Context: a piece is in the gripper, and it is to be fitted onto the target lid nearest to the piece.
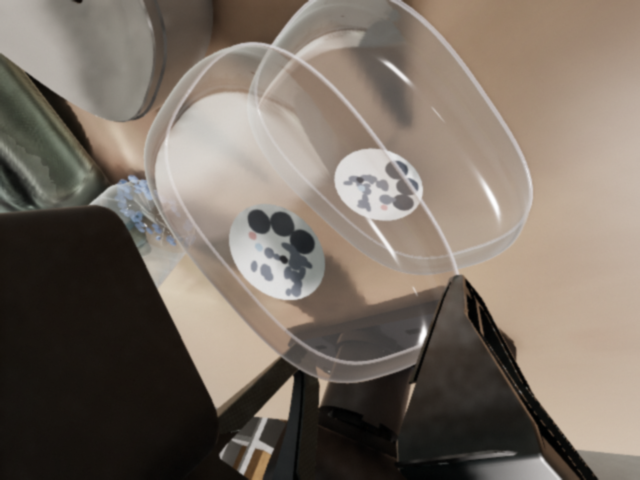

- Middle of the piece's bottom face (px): (300, 229)
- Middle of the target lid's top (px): (376, 188)
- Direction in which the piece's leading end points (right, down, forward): [0.37, -0.42, 0.83]
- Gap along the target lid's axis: 28 mm
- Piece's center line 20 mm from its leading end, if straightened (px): (280, 267)
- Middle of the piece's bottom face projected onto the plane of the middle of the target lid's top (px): (323, 187)
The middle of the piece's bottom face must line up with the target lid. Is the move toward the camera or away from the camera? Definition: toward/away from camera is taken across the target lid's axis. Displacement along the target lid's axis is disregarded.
Toward
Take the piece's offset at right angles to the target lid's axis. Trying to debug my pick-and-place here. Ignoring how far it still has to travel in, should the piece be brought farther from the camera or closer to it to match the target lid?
Closer
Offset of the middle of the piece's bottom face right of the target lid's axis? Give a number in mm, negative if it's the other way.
-21
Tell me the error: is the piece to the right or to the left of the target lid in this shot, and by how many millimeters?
To the left, 21 millimeters
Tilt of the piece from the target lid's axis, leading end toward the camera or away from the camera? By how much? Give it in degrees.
Away, 20°
